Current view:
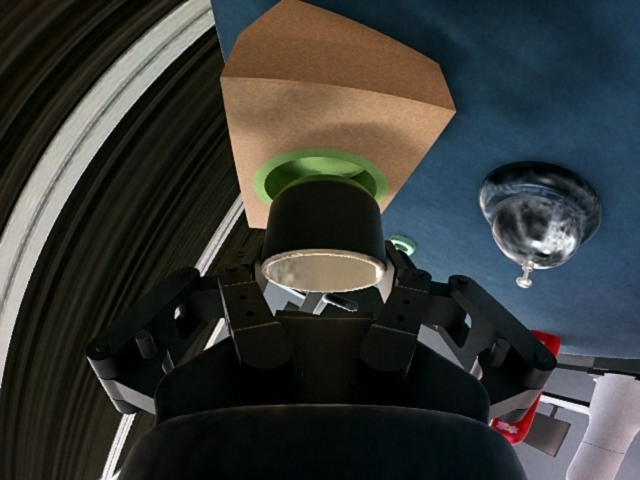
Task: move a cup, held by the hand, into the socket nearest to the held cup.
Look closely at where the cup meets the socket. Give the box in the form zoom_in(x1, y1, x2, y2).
zoom_in(200, 60, 450, 310)
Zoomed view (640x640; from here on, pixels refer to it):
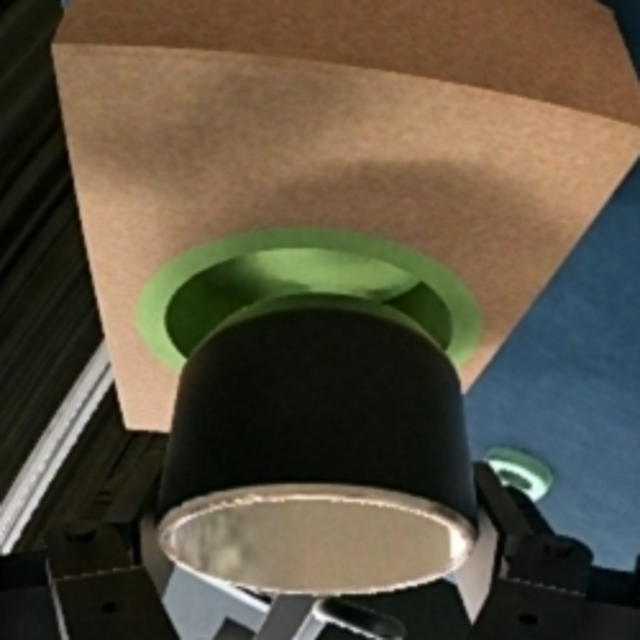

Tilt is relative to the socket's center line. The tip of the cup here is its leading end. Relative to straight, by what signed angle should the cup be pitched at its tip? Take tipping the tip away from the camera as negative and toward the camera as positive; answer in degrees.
+5°

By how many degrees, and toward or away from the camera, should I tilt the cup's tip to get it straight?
5 degrees, toward the camera.

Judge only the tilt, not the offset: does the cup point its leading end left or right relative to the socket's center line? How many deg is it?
left, 1 degree
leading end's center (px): x=320, y=361
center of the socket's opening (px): x=308, y=334
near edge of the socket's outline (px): x=310, y=248
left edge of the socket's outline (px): x=166, y=331
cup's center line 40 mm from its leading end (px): x=316, y=545
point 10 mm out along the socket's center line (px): x=306, y=376
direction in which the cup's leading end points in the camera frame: [0.03, -0.90, 0.43]
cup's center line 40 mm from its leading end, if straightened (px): x=314, y=550
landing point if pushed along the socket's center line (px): x=321, y=333
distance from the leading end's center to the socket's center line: 2.8 mm
